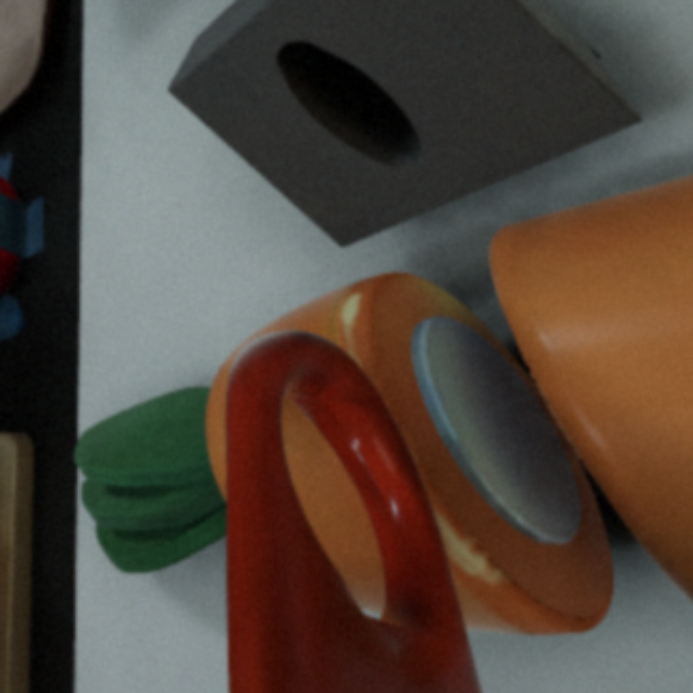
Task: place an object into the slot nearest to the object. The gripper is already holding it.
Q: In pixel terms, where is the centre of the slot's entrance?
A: (347,105)
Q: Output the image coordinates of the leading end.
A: (301,347)
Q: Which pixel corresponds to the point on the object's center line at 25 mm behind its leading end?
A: (370,659)
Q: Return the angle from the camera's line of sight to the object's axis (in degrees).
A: 53 degrees
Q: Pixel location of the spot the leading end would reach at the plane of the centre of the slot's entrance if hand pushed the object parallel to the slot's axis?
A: (320,167)
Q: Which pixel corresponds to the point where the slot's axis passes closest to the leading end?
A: (339,281)
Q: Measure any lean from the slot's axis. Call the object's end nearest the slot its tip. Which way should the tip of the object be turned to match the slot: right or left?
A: Right
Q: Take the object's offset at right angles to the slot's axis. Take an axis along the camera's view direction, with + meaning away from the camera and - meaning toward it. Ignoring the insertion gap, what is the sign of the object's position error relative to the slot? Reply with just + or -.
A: +
